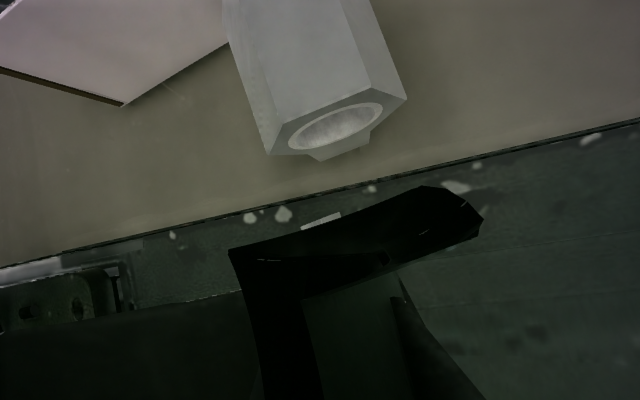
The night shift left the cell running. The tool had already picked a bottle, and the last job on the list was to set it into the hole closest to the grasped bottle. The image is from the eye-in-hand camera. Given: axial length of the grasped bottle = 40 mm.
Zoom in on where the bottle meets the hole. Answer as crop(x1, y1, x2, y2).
crop(180, 50, 430, 300)
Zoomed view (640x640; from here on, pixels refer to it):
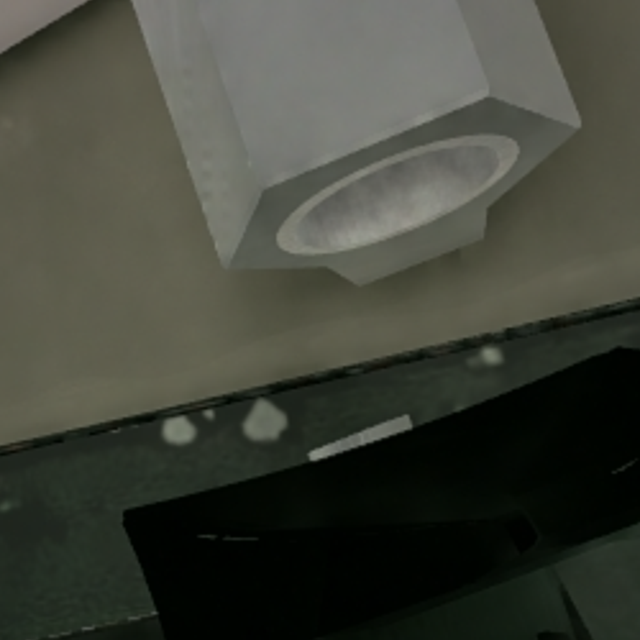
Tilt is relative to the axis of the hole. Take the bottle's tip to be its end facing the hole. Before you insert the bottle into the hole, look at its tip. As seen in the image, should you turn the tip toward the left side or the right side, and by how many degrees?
The right side, 2 degrees
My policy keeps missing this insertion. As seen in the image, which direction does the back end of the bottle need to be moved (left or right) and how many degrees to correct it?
Left, 2 degrees
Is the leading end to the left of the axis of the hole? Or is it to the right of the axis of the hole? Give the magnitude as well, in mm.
Left, 12.7 mm
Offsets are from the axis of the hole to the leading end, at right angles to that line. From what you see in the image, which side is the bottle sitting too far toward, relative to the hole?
The left
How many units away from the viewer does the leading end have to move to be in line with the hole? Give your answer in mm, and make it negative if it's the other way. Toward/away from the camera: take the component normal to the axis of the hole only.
-0.7
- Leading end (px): (358, 434)
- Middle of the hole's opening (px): (396, 201)
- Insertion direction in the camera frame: [-0.33, -0.94, 0.08]
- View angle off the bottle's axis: 89°
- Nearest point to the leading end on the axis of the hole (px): (467, 395)
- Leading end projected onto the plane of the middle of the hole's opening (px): (291, 242)
